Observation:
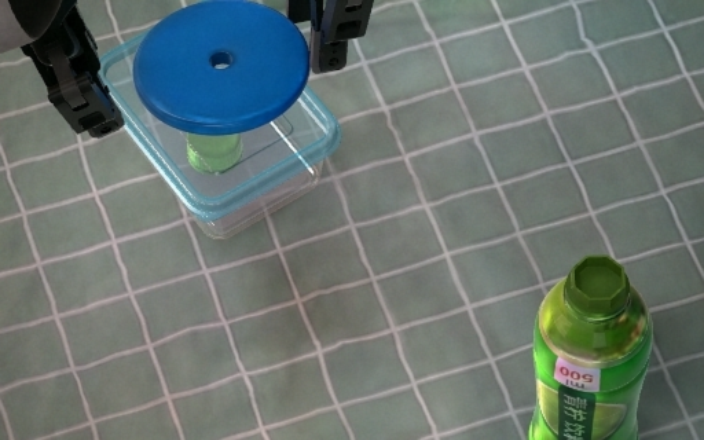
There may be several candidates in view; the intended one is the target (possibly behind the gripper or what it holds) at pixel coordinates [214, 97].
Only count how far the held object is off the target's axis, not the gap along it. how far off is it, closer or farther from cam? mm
farther, 5.0 mm
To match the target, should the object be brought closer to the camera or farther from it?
Closer
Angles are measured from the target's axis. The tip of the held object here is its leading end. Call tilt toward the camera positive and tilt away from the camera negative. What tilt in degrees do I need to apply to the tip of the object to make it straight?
-7.2°
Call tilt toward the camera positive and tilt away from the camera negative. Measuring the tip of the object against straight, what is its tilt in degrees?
+7.2°
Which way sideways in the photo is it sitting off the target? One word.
right
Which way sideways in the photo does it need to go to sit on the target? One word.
left
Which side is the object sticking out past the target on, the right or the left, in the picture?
right
